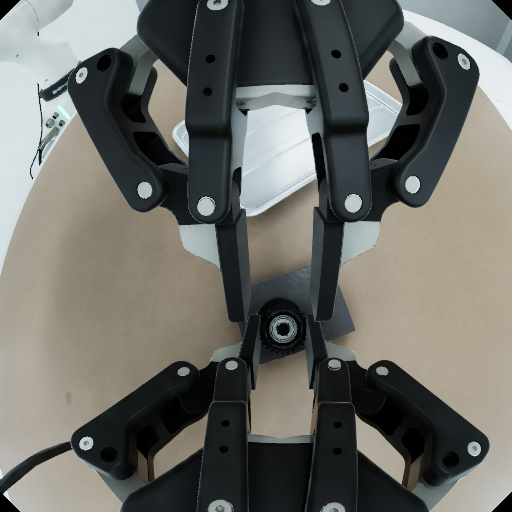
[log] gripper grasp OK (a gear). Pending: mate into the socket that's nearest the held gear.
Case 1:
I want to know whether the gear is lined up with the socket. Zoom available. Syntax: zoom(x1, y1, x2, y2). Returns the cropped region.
zoom(230, 270, 370, 410)
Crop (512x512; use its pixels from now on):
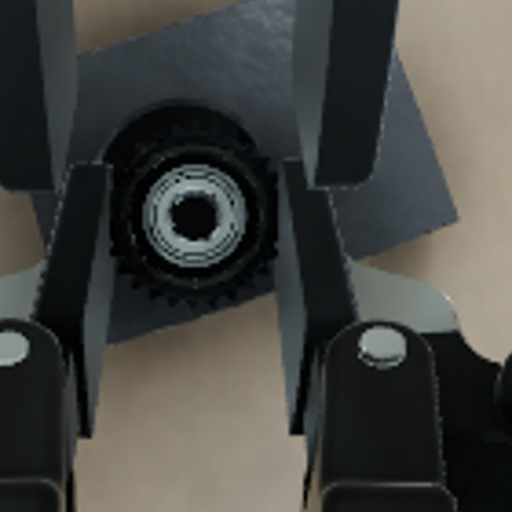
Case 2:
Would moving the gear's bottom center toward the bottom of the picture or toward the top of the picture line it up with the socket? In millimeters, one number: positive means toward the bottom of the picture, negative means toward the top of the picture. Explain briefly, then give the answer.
Bottom at [194, 218], socket at [182, 186]
Gap along the axis ≈ 0.9 mm
Pushed straight in, it lands at [194, 218]
Its miss has a component of 32.1 px toward the bottom of the picture
Scale that way ≈ 6.02 px/mm
Offset = 32.1 / 6.02 = 5.3 mm
=> -5.3
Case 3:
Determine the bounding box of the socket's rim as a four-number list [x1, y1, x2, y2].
[92, 97, 273, 276]
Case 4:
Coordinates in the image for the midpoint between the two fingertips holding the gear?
[194, 214]
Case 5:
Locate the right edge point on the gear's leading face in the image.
[282, 215]
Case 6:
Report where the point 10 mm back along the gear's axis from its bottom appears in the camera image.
[194, 216]
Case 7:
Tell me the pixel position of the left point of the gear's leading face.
[106, 219]
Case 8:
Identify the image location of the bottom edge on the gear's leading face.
[195, 305]
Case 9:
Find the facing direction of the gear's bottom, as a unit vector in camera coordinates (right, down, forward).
[0.11, 0.33, 0.94]
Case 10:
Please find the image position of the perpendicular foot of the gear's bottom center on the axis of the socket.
[182, 186]
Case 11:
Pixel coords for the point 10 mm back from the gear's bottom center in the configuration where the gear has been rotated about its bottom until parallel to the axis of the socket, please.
[195, 216]
